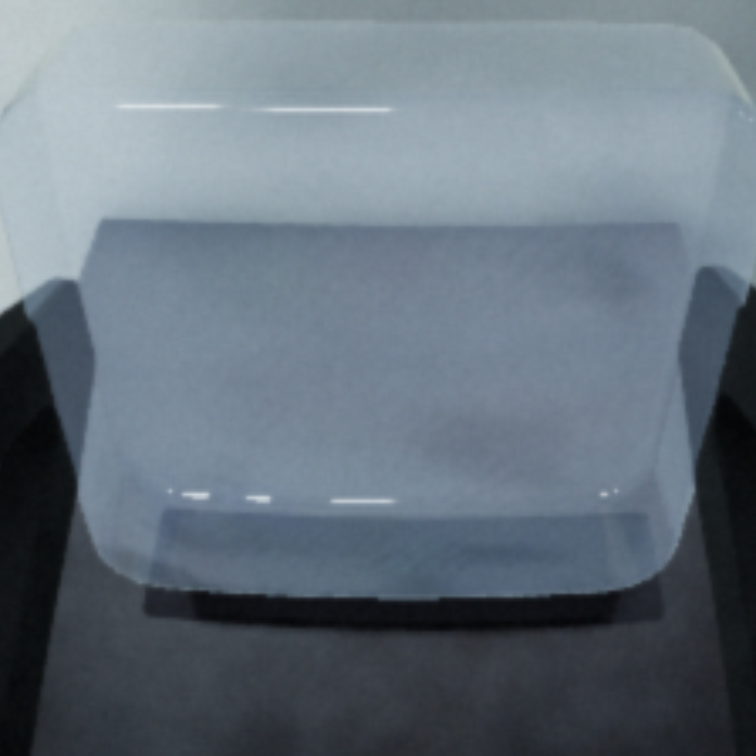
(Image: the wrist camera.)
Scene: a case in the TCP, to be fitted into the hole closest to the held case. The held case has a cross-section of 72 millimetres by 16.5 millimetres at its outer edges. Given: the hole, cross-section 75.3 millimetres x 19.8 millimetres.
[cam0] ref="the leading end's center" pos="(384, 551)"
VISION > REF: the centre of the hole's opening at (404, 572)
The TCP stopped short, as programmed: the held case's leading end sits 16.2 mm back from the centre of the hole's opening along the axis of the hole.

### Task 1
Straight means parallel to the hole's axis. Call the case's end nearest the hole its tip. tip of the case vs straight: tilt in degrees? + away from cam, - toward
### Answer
-6°
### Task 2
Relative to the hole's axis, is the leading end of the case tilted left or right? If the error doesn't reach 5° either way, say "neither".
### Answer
neither
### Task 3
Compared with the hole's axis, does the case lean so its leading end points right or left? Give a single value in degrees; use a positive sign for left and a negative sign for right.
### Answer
0
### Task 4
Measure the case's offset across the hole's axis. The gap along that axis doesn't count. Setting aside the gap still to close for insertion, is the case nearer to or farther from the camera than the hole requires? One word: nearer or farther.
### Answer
nearer
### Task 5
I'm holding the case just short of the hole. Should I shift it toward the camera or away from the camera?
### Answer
I should shift it away from the camera.
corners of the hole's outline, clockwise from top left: (162, 507), (647, 511), (665, 620), (141, 615)
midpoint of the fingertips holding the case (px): (384, 320)
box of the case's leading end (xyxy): [131, 494, 638, 592]
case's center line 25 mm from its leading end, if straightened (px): (382, 441)
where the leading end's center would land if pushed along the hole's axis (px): (386, 605)
